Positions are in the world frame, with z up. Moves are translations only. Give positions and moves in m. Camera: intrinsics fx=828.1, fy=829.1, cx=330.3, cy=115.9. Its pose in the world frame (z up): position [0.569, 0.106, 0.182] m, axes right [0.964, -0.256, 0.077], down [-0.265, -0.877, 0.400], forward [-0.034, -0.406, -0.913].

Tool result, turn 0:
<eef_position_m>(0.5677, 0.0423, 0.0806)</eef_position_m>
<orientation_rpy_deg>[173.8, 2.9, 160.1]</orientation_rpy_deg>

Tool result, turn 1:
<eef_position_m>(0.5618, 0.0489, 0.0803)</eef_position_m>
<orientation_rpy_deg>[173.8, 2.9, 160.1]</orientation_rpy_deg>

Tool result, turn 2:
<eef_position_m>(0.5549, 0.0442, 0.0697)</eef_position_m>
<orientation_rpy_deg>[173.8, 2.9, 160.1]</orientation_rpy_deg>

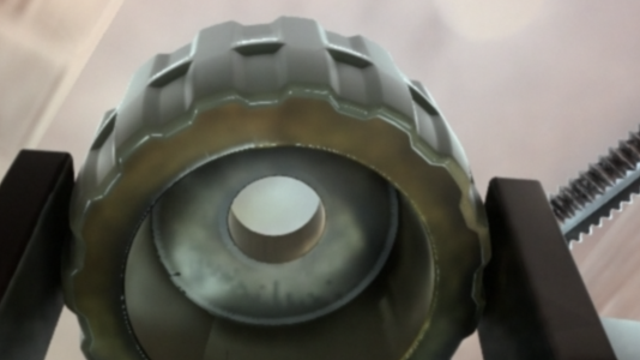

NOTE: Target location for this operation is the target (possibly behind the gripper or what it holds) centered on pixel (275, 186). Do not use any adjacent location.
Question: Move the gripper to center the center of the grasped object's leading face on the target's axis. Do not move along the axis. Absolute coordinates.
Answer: (0.5549, 0.0437, 0.0697)
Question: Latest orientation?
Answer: [173.8, 2.9, 160.1]
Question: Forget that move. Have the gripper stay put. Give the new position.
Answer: (0.5549, 0.0442, 0.0697)
